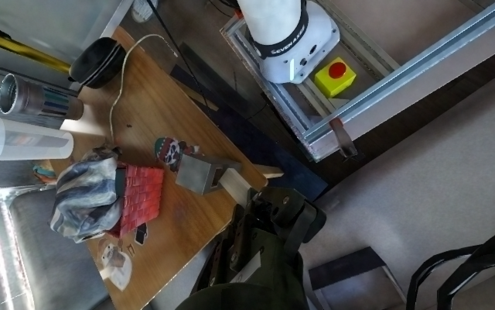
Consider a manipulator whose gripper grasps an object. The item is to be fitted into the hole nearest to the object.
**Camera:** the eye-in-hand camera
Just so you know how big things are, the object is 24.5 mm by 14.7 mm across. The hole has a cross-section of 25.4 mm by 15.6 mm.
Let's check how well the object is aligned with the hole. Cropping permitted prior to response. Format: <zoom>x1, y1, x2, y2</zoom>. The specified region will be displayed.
<zoom>180, 130, 280, 230</zoom>
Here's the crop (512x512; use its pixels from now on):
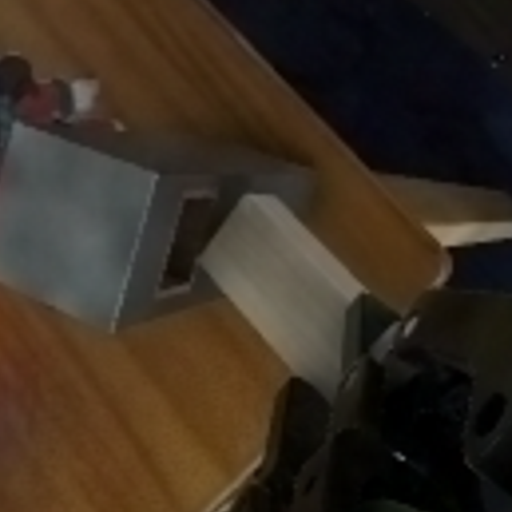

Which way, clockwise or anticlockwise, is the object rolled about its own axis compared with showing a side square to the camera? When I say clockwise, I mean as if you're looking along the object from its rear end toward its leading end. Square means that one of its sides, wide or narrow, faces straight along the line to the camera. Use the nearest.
Anticlockwise

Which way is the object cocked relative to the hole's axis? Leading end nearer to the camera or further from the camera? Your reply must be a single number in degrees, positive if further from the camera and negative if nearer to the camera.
4

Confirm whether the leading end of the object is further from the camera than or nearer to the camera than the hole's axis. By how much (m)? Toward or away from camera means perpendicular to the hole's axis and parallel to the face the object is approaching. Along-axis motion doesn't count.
Hard to tell from this view: probably between 0.0100 m further and 0.0200 m further. A closer look or another angle would help.

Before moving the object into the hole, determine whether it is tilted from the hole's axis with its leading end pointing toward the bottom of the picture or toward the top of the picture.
Up

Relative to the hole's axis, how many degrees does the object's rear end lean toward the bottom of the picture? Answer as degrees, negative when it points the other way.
23

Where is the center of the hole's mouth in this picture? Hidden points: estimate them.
x=187, y=242

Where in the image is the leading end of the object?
x=235, y=226

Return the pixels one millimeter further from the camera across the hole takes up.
1.7

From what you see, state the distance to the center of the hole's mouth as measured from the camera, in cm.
22.1 cm

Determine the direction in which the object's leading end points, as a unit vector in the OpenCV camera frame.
[-0.67, -0.60, 0.43]

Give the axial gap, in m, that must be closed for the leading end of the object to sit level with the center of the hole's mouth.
0.0062 m

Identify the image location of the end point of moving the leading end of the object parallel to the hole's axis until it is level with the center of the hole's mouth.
x=217, y=219
